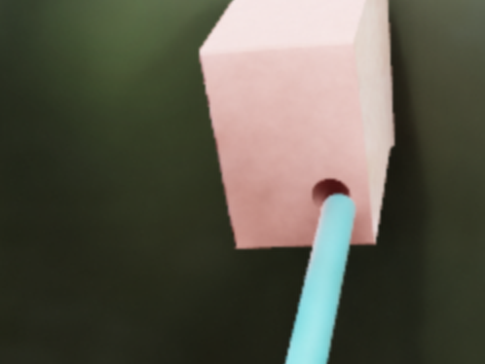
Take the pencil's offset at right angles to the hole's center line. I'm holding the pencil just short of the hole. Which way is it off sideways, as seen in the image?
Right.

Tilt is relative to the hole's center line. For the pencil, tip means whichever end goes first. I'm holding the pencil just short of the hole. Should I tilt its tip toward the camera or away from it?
Away from the camera.
